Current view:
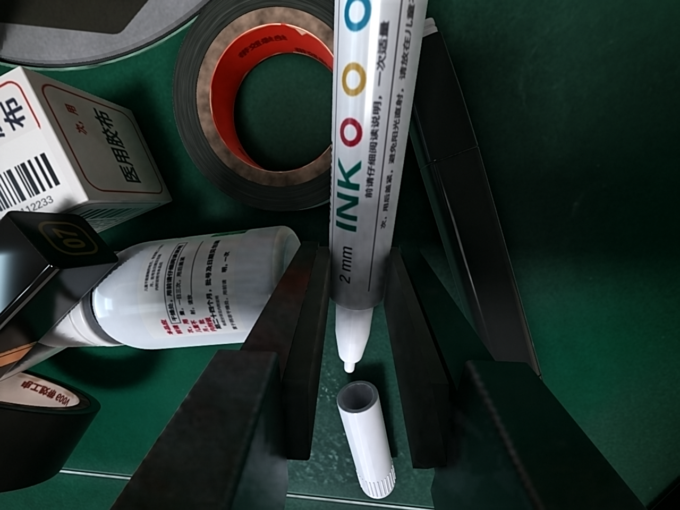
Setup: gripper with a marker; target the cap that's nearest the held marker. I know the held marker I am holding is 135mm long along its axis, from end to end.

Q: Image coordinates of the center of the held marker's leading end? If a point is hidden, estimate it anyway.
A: (349, 370)

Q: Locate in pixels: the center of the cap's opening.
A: (357, 395)

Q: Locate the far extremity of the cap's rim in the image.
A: (354, 384)

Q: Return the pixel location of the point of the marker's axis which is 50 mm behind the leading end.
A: (360, 232)

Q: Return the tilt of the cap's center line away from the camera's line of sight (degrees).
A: 46°

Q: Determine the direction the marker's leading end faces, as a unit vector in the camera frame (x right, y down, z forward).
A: [-0.04, 0.85, 0.52]

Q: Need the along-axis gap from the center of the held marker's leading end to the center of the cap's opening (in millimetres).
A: 14 mm

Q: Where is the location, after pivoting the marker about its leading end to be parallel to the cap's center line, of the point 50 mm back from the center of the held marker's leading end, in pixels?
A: (312, 222)

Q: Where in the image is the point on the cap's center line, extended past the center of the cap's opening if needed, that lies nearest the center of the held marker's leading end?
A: (349, 364)

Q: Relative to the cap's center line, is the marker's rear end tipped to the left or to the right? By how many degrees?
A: right, 12°

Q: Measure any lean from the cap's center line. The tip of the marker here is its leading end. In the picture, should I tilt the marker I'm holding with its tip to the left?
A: No

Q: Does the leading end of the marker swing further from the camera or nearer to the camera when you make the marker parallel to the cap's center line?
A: nearer

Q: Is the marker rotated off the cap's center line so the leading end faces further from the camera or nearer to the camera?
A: further

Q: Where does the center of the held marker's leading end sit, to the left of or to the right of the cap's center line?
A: left

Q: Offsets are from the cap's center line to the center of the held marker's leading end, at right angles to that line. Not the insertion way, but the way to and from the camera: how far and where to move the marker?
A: 3 mm farther from the camera

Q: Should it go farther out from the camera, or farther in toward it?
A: Farther out from the camera, 3 mm.
